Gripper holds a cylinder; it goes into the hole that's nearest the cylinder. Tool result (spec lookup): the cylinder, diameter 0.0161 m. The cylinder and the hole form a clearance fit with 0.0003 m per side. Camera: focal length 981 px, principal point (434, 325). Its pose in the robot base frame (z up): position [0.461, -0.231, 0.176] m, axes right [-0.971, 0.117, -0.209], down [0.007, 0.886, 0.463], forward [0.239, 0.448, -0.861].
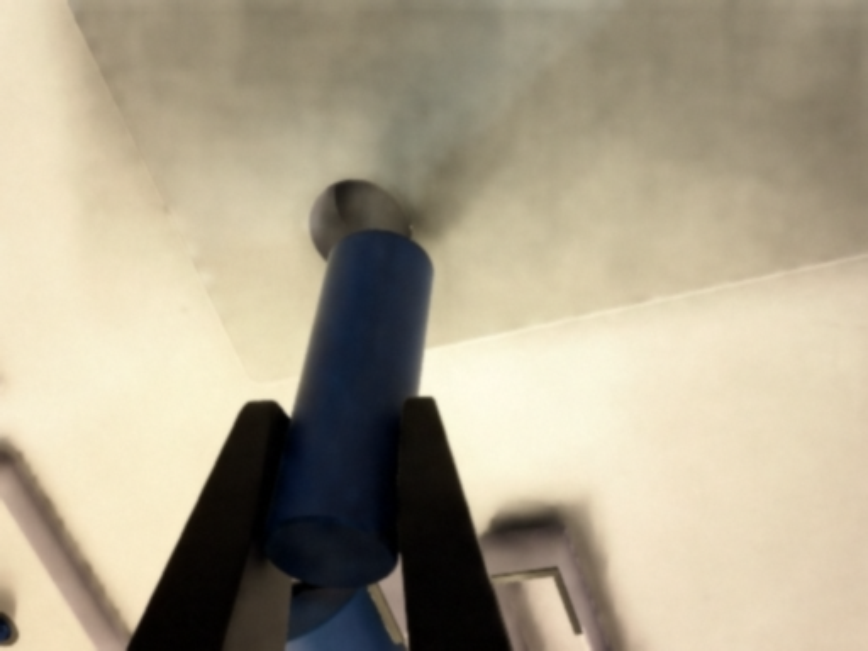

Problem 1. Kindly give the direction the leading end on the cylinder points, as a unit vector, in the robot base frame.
[0.07, -0.33, -0.94]
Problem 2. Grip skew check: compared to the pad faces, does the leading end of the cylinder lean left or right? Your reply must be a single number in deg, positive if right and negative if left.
2
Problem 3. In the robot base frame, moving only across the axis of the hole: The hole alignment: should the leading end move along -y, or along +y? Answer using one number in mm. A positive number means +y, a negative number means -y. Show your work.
Move right ≈ -6.0 mm, along [-0.99, 0.12, 0.00]
Move toward the bottom of the picture ≈ -1.6 mm, along [0.12, 0.99, 0.00]
y: -6.0 × 0.12 + -1.6 × 0.99 = -2.3 mm
So: -2.3
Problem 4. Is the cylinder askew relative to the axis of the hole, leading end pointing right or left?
Left
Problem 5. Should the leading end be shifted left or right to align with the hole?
Left
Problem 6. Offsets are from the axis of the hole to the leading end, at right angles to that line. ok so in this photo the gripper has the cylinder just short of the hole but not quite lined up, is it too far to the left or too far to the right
too far to the right
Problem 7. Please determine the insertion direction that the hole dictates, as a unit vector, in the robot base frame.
[0.00, 0.00, -1.00]
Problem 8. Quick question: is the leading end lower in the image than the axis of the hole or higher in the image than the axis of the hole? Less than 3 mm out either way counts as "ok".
ok
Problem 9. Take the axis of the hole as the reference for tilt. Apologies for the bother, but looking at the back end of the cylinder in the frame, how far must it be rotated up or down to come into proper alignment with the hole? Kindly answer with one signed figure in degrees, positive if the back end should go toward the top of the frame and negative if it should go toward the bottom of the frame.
+19°
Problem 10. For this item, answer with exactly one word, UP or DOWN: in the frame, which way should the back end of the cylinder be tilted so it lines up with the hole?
UP
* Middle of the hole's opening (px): (359, 230)
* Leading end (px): (381, 267)
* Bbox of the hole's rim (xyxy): [309, 180, 410, 277]
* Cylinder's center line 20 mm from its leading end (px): (363, 367)
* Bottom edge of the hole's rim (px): (361, 278)
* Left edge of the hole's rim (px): (309, 225)
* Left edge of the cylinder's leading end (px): (328, 267)
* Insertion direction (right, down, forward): [0.21, -0.46, 0.86]
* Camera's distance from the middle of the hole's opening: 15.8 cm
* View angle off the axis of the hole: 28°
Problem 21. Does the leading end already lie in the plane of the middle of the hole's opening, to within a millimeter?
No
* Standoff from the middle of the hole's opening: 9.6 mm
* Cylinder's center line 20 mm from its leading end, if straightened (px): (342, 329)
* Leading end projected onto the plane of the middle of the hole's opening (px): (396, 242)
